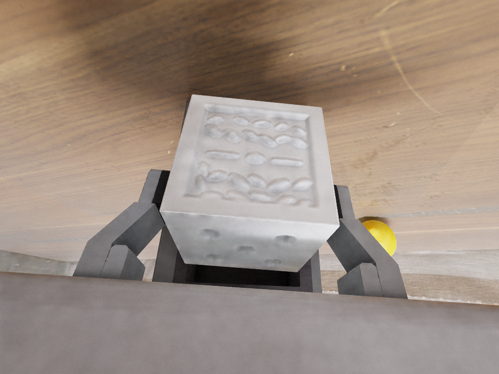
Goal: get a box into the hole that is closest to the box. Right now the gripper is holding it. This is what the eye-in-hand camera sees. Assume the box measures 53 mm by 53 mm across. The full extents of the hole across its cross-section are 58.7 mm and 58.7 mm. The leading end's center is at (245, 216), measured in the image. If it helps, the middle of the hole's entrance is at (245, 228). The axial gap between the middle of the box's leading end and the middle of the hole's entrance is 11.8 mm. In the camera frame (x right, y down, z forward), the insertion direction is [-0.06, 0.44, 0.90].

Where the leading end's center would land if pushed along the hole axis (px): (244, 223)
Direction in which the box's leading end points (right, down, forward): [-0.08, 0.54, 0.84]
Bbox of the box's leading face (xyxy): [184, 171, 297, 272]
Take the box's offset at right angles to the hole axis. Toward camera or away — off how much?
2.7 mm away from the camera.
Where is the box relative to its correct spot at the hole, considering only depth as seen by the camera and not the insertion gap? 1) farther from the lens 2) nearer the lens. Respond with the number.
1
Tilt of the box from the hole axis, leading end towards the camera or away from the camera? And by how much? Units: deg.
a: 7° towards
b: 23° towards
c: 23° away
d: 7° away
a
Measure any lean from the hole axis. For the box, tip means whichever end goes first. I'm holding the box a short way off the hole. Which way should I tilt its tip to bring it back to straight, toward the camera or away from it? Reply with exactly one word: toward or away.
away
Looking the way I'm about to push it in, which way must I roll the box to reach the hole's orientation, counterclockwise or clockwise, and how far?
Counterclockwise, 2°.
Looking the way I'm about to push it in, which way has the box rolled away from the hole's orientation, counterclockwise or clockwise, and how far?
Clockwise, 2°.
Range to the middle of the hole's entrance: 14.3 cm
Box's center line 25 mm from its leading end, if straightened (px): (247, 198)
